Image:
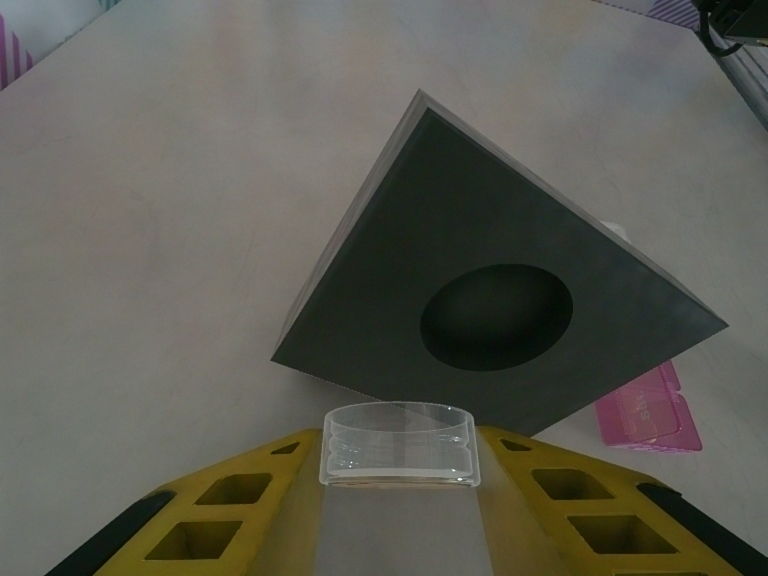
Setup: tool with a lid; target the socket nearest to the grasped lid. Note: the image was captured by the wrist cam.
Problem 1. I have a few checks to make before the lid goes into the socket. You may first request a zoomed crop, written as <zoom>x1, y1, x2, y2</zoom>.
<zoom>220, 106, 690, 576</zoom>
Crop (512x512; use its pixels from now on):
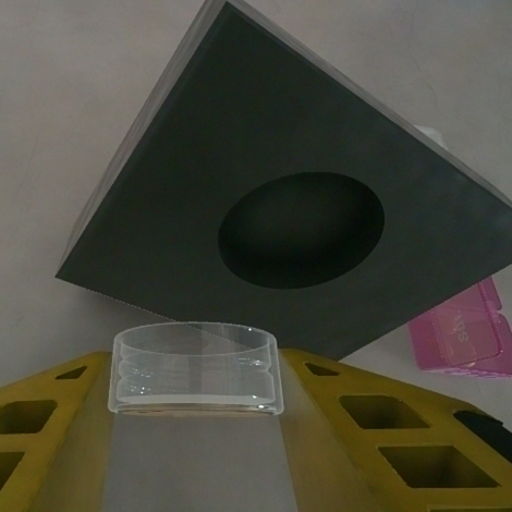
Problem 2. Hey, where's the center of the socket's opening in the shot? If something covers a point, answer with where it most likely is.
(298, 238)
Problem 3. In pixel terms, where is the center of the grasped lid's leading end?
(194, 341)
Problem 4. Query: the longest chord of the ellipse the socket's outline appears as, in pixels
170
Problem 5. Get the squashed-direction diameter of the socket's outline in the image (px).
113
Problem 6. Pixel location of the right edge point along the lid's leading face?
(275, 339)
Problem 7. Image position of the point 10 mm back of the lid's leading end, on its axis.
(194, 387)
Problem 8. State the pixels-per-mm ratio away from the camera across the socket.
2.9
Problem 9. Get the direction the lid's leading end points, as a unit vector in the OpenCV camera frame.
[0.01, -0.84, 0.54]
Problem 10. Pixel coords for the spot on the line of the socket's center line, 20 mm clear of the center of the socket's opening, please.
(323, 308)
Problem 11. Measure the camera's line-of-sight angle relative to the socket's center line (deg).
47.3
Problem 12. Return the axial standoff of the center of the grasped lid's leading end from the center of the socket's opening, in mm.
16.0
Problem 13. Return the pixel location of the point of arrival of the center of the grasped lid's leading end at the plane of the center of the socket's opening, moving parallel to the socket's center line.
(193, 288)
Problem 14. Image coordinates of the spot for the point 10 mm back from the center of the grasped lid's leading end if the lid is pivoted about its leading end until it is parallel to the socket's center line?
(195, 383)
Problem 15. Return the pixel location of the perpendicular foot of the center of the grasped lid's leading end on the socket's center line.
(317, 292)
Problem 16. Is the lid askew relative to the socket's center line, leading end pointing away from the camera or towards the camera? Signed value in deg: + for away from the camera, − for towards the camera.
-18.3
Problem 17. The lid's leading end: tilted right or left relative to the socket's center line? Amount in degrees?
4.1° right
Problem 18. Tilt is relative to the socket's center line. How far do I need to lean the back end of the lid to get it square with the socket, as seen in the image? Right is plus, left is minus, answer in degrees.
4.1°
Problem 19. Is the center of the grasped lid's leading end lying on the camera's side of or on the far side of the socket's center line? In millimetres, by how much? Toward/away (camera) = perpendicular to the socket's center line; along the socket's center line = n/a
13.9 mm to the far side
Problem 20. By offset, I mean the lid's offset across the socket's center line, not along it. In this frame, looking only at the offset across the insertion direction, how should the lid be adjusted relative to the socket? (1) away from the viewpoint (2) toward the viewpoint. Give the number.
2
